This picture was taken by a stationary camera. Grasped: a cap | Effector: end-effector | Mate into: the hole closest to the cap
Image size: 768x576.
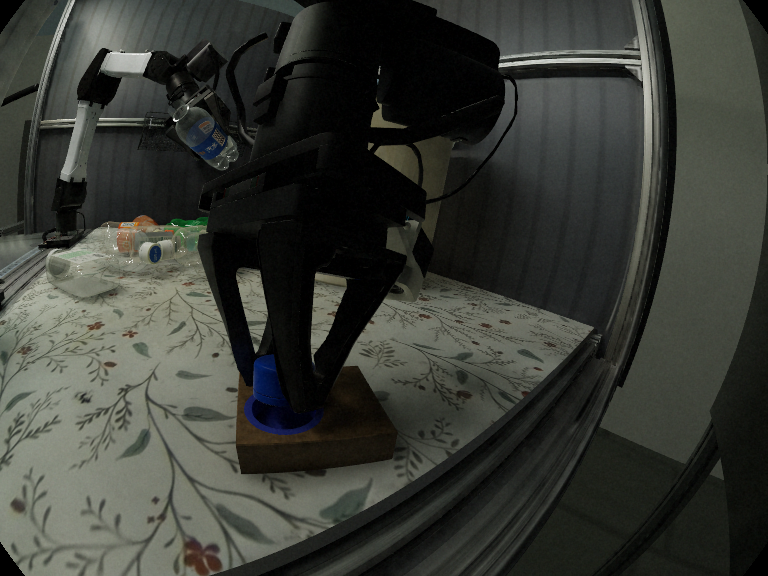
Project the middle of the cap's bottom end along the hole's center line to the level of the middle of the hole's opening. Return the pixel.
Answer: (284, 405)
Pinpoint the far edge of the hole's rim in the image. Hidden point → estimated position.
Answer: (283, 390)
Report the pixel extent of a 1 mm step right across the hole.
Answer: 2.0
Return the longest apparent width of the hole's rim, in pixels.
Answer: 65
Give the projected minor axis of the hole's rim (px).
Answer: 39
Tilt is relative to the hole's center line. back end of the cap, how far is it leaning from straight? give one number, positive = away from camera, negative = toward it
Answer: +14°
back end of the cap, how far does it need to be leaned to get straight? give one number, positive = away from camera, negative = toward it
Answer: -14°
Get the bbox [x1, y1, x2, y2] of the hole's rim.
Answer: [251, 390, 316, 429]
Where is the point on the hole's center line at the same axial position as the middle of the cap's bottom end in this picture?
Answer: (283, 397)
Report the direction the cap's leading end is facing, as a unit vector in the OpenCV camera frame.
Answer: [-0.08, 1.00, 0.01]
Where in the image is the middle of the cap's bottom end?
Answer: (284, 395)
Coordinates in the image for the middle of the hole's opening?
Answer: (283, 408)
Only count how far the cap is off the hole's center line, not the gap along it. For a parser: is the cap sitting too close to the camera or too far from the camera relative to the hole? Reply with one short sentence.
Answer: It is too far from the camera.
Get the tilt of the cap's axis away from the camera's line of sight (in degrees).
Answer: 69
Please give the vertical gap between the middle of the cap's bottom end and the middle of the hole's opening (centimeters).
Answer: 0.6
